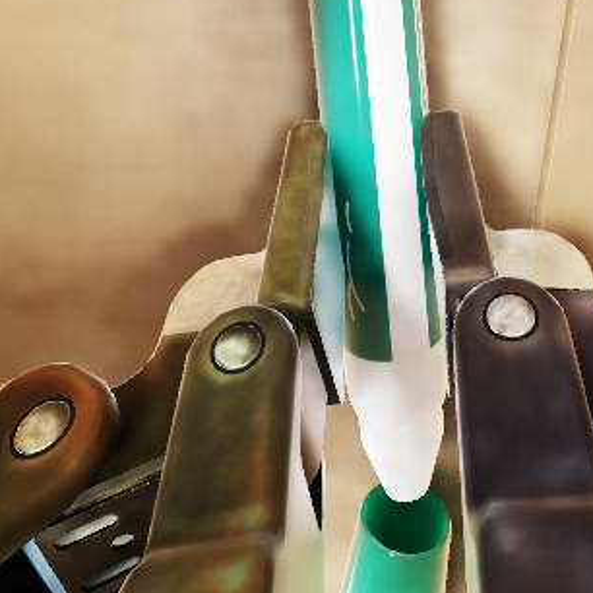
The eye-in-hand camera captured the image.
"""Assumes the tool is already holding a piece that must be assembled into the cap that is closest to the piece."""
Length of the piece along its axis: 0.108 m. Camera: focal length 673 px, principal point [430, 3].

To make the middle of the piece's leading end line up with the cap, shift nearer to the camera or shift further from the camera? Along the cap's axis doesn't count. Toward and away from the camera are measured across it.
Nearer

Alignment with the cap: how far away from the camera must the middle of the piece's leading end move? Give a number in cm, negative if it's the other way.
-0.15

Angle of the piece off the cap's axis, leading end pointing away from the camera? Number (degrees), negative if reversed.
2

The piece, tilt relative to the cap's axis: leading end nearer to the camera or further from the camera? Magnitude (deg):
Further, 2 degrees

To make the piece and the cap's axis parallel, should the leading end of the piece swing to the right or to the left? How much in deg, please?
Left, 14 degrees

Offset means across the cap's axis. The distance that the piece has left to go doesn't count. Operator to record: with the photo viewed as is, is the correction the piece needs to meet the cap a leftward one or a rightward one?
Rightward

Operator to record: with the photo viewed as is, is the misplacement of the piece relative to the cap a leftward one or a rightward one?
Leftward

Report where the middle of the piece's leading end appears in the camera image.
[406, 482]

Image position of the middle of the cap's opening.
[405, 515]

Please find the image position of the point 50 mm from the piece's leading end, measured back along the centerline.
[382, 209]

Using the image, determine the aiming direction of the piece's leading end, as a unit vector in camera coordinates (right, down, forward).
[0.08, 0.99, 0.10]

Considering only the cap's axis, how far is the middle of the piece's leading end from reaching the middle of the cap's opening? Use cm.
0.48 cm

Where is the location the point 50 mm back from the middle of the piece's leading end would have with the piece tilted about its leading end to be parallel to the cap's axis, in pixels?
[453, 211]

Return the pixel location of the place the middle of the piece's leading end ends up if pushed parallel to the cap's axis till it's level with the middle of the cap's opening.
[402, 507]
